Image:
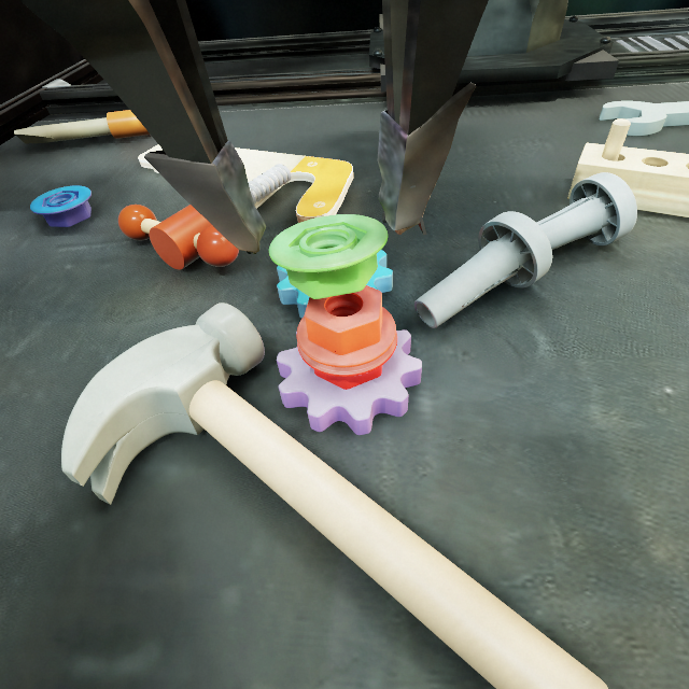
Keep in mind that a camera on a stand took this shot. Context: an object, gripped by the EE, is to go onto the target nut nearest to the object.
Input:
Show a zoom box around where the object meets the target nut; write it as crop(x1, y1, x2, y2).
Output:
crop(260, 200, 450, 390)
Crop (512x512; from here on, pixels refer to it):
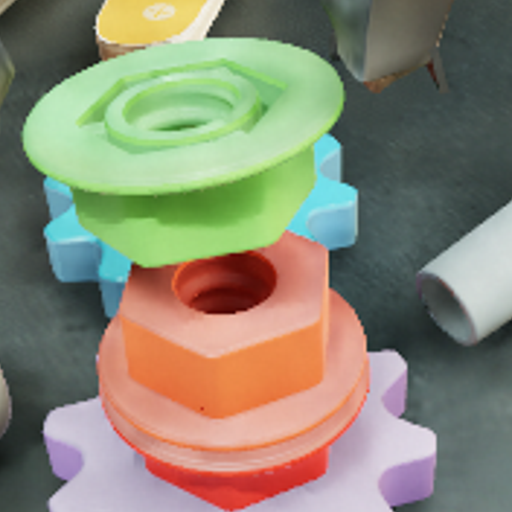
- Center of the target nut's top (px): [225, 278]
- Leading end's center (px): [198, 204]
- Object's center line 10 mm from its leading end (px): [184, 123]
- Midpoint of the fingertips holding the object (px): [184, 133]
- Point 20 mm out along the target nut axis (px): [213, 137]
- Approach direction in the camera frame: [0.07, 0.71, 0.70]
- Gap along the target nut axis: 12.6 mm
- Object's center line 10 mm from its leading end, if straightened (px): [190, 128]
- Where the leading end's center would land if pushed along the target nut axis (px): [207, 289]
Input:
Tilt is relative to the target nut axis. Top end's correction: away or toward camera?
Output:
toward
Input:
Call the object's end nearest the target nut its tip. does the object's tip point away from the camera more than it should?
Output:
no
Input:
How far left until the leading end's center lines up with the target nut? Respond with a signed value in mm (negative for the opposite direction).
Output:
-2.4
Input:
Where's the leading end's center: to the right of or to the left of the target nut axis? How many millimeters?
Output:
2.4 mm left
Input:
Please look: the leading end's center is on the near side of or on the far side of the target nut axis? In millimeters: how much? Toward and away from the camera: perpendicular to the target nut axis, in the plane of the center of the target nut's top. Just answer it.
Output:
1.9 mm to the near side
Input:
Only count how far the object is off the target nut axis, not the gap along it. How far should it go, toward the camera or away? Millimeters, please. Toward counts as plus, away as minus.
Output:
-1.9 mm
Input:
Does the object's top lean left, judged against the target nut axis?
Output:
Yes
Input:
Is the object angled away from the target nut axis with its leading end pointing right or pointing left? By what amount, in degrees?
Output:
3 degrees right
